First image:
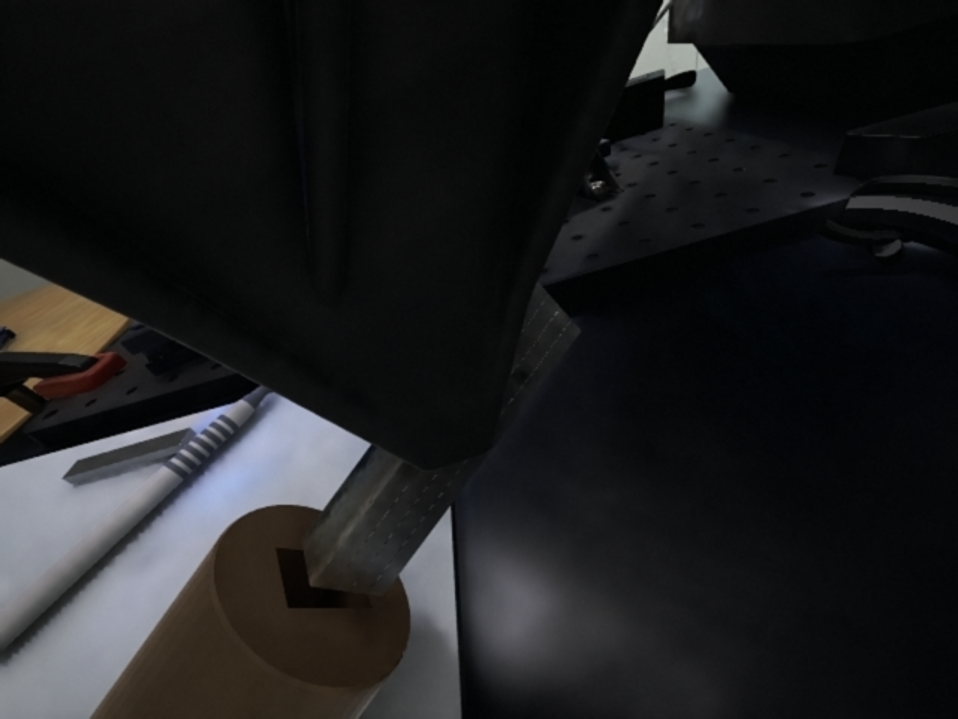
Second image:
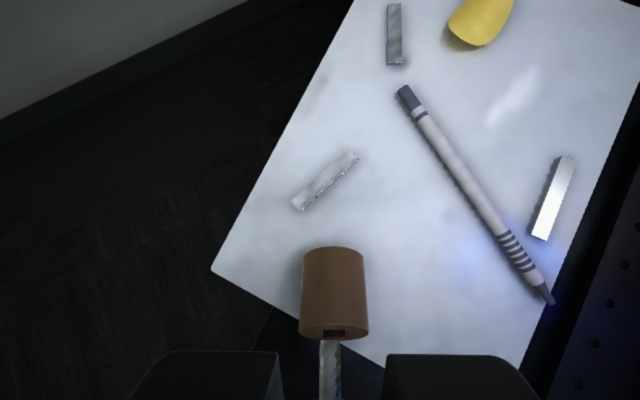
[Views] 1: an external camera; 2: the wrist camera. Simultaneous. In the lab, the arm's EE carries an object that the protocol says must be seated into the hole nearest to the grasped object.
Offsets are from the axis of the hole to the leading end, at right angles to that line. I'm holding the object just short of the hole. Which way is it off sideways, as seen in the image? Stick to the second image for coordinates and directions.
Left.
